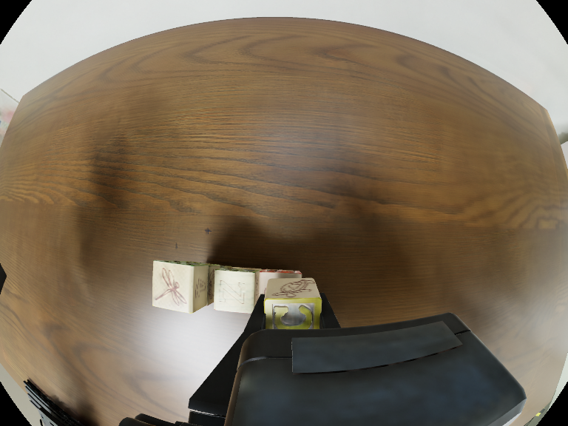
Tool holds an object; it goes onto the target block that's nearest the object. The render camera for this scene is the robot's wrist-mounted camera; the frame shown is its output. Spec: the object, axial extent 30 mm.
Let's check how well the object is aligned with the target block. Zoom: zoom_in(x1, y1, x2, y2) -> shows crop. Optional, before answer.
zoom_in(230, 230, 340, 340)
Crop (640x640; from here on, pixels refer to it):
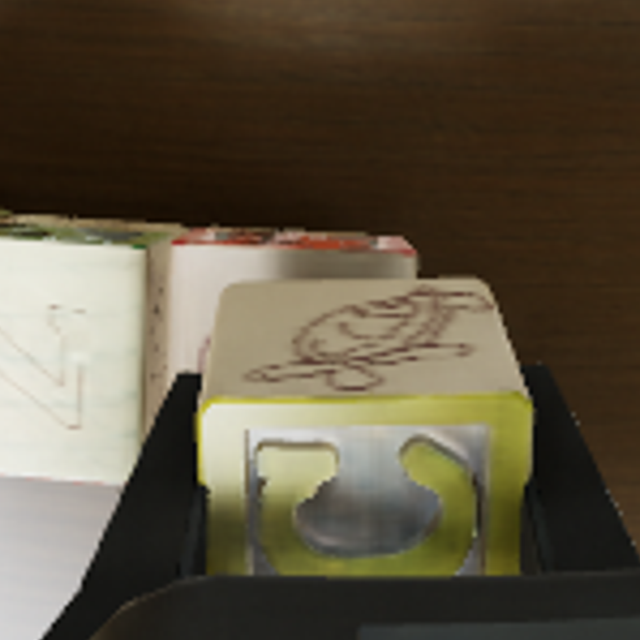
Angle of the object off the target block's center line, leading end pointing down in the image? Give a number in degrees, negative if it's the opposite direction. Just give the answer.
-15
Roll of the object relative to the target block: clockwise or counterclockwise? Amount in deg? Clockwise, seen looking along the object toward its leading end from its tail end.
counterclockwise, 3°
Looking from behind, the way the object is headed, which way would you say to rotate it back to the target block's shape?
Clockwise.
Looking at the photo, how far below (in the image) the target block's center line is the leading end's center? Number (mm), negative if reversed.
2
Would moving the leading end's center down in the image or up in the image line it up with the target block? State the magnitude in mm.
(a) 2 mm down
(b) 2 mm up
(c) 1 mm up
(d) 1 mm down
b
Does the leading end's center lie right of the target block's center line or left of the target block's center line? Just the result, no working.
right
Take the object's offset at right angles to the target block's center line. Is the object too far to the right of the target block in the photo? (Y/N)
Y
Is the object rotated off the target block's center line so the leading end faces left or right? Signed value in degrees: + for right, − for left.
0
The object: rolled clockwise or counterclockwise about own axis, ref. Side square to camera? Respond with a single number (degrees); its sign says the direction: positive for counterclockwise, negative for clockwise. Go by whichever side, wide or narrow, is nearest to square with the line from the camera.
-4
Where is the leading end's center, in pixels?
(355, 401)
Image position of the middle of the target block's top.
(288, 370)
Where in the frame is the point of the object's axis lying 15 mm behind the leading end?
(359, 463)
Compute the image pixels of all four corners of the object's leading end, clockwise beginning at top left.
(217, 279), (492, 275), (483, 509), (225, 514)
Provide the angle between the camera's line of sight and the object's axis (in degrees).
26°
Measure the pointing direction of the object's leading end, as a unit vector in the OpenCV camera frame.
[0.00, -0.07, 1.00]
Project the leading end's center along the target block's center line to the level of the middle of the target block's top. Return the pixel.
(352, 386)
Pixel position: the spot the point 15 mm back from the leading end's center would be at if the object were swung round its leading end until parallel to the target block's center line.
(359, 427)
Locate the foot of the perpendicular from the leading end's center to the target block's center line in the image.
(286, 383)
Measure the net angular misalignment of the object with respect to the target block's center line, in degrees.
15°
